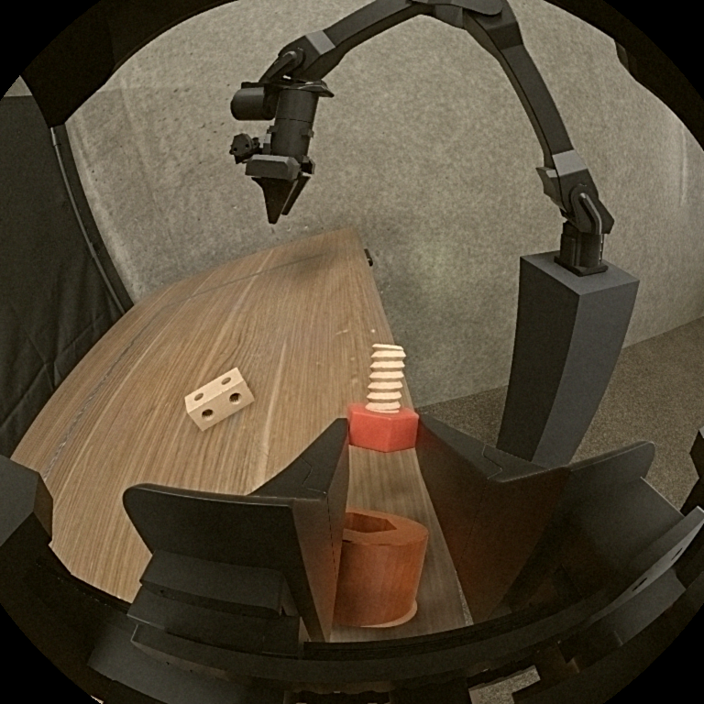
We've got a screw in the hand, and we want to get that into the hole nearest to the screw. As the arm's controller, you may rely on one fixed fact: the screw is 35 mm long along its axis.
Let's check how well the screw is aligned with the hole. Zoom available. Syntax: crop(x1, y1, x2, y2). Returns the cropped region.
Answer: crop(260, 290, 560, 590)
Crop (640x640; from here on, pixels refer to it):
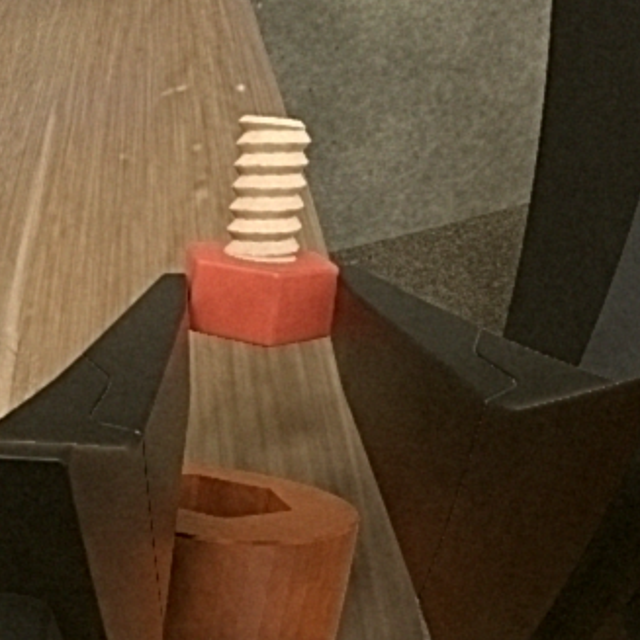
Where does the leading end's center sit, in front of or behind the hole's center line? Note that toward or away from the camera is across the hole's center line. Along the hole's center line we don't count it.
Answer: In front
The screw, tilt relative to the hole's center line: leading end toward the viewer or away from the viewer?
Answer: Away
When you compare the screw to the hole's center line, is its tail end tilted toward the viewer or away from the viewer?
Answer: Toward
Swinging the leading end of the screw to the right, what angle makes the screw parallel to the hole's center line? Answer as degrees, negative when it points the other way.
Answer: -1
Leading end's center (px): (252, 323)
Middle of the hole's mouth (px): (208, 493)
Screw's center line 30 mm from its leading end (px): (272, 150)
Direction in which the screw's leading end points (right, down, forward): [-0.10, 0.99, -0.01]
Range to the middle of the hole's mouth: 12.5 cm
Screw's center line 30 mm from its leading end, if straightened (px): (274, 158)
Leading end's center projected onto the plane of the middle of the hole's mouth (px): (223, 510)
